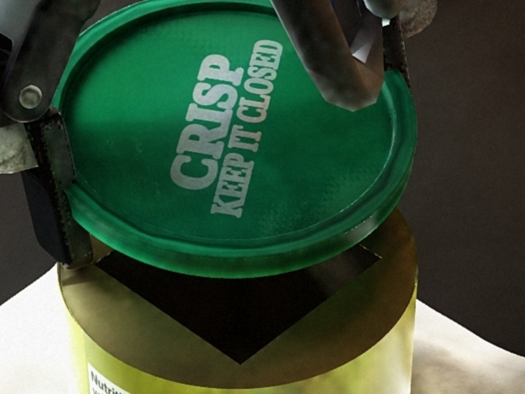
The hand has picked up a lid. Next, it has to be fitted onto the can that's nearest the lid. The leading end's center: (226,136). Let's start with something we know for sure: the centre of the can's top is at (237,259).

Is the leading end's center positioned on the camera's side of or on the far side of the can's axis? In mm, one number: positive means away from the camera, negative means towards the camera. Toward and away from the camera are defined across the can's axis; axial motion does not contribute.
21.5

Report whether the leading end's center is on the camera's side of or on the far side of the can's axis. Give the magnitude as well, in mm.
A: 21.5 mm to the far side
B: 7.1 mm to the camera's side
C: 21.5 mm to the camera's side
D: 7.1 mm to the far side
A

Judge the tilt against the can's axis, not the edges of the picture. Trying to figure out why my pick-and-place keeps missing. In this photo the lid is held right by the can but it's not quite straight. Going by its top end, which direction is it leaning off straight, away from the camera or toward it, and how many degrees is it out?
Toward the camera, 7°

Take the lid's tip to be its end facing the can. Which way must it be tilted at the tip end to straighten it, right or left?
right

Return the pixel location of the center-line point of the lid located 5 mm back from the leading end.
(227,120)

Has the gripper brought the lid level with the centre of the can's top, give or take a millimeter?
No

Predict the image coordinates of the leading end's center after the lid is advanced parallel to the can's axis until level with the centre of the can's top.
(227,198)

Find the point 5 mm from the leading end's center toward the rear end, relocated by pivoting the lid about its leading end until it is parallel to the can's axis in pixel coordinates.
(226,119)
